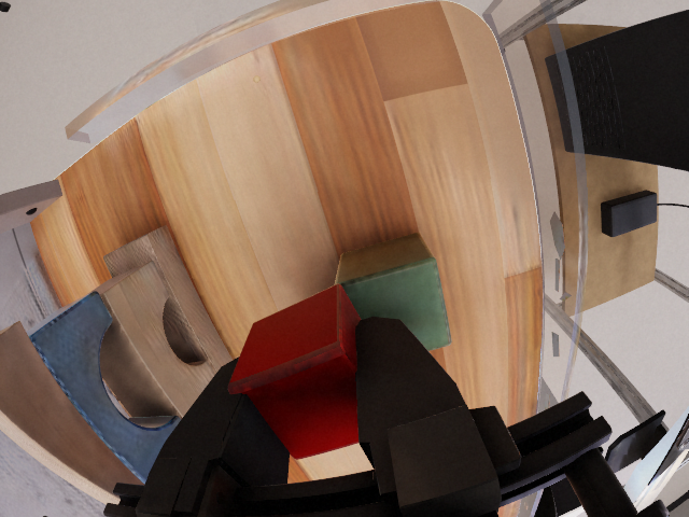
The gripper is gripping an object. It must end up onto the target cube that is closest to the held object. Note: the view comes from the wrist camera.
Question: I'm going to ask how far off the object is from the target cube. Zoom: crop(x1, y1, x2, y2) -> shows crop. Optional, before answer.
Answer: crop(140, 107, 550, 517)
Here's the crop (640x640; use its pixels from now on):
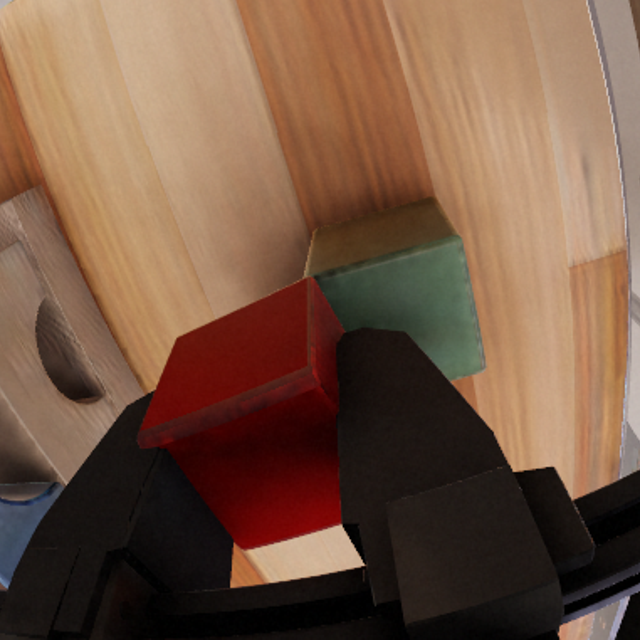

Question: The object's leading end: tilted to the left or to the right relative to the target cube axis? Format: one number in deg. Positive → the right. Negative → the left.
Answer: -4

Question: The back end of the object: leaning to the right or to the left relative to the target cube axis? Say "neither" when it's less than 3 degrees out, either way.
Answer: right

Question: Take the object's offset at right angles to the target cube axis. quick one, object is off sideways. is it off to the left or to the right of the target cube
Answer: to the left

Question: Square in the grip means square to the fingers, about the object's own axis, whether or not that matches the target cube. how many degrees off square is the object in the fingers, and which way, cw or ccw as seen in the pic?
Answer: 8° ccw

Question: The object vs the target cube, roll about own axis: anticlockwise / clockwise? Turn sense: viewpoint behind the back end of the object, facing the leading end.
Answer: anticlockwise

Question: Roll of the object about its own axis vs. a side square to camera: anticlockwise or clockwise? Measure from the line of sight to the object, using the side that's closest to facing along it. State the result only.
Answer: anticlockwise

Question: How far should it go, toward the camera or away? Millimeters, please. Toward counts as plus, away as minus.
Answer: +7.1 mm

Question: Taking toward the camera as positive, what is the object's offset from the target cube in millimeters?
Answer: -7.1 mm
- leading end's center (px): (281, 366)
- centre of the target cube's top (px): (401, 330)
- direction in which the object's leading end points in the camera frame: [-0.01, -0.35, 0.94]
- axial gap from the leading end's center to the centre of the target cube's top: 2.6 mm
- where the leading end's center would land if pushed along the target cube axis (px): (283, 359)
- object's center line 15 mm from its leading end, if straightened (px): (270, 418)
